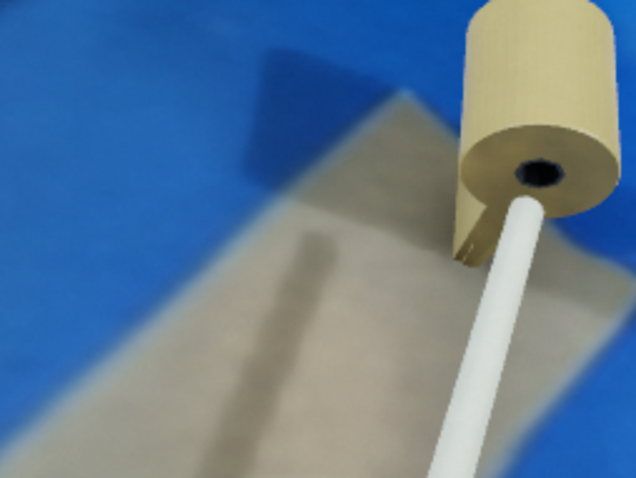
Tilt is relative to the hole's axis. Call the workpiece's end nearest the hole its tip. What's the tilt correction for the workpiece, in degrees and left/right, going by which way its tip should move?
12° left
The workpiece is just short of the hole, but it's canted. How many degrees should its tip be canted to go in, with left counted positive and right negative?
+12°
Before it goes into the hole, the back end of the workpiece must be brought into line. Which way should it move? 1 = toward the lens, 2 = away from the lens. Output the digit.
2
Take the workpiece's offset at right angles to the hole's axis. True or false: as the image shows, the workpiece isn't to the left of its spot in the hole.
False
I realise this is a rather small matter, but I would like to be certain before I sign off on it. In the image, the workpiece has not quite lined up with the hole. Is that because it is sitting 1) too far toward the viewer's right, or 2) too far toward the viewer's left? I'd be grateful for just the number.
2
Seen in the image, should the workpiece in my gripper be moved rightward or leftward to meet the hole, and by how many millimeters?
Rightward, 2 mm
